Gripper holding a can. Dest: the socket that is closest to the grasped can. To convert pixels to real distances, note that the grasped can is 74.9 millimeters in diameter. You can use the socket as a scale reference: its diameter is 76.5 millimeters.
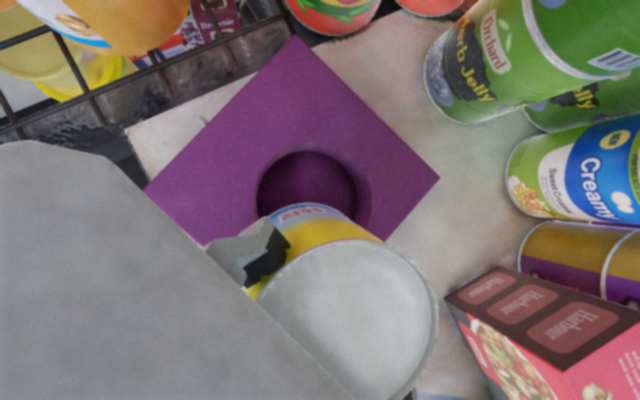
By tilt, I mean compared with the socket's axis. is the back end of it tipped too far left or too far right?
right
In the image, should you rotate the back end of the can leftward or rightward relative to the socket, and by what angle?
Leftward, 6.0°
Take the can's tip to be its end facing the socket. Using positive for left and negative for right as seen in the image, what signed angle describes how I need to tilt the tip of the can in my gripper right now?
-6.0°
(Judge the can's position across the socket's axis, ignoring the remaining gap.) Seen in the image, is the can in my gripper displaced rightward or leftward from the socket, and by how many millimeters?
Leftward, 6.7 mm
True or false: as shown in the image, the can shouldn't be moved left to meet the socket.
True
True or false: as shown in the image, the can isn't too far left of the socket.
False
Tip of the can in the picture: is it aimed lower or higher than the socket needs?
higher
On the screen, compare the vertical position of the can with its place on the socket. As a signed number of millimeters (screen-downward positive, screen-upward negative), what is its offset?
+36.9 mm
